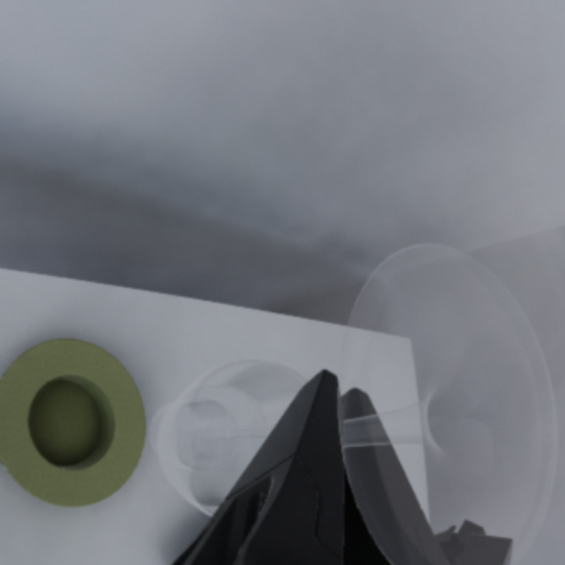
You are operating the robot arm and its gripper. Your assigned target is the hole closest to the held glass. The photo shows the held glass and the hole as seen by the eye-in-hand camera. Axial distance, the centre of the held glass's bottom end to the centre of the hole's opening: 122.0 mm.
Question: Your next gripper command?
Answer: Swing the held glass's back end 2.9° down in the image and 18.6° away from the camera, pivoting on its leading end. Move the held glass 11.3 mm up in the image and 31.0 mm towards the camera. Then guide it straight in.
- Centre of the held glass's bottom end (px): (216, 446)
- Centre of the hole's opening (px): (72, 422)
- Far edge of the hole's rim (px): (115, 424)
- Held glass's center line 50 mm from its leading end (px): (263, 441)
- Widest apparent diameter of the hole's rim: 95 px
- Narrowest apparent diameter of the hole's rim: 86 px
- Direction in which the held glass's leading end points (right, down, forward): [-0.51, 0.25, 0.82]
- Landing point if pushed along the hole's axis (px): (115, 440)
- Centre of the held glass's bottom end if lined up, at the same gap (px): (152, 418)
